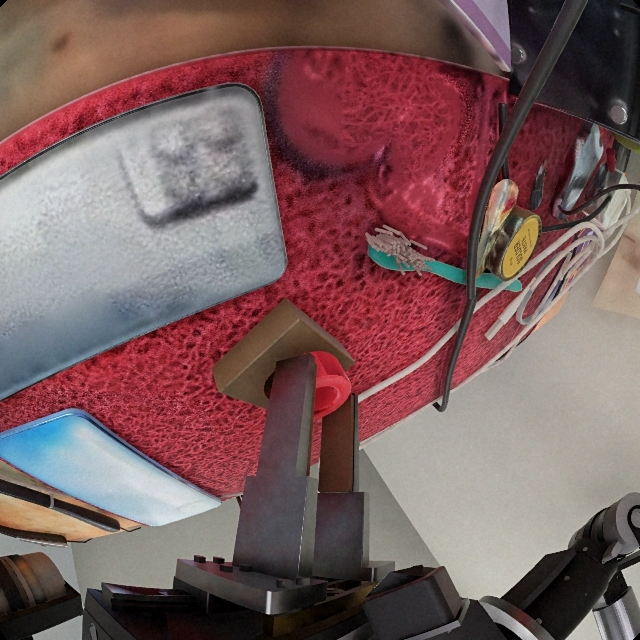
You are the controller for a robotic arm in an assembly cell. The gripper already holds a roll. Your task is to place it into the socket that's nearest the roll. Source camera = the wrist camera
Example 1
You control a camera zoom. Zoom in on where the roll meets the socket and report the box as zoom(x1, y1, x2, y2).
zoom(250, 280, 390, 420)
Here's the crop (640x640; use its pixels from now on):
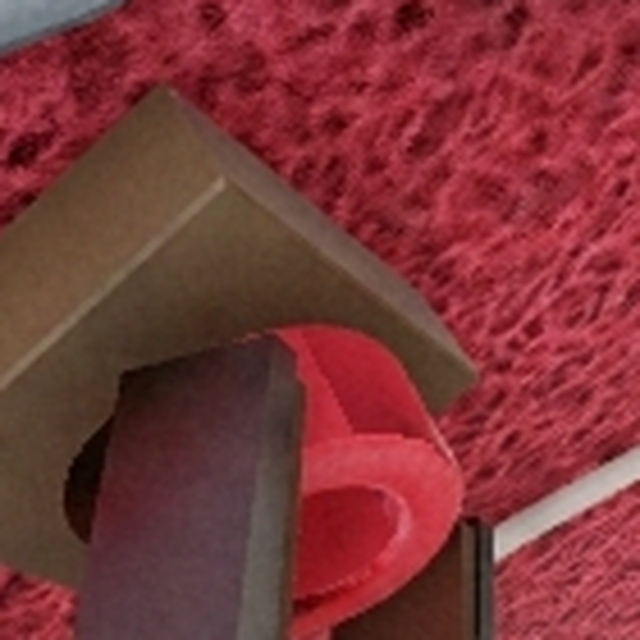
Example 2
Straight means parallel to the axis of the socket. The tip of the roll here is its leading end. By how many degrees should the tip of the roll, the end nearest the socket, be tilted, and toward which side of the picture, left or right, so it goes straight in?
4° to the left
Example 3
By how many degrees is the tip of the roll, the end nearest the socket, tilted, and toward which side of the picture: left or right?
4° to the right
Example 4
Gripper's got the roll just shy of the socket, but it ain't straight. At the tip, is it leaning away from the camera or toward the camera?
Away
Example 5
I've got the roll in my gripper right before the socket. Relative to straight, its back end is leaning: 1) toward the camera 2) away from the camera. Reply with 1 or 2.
1
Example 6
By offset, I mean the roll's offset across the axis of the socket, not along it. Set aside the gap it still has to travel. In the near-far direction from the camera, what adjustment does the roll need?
Move it farther from the camera.
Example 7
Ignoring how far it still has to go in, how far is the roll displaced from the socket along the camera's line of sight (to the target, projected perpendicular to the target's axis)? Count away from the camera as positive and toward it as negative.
-1.9 mm
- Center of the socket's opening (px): [208, 461]
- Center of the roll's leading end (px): [262, 433]
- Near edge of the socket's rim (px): [160, 380]
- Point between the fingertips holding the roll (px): [323, 467]
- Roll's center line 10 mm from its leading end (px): [297, 507]
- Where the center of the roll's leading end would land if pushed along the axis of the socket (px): [256, 422]
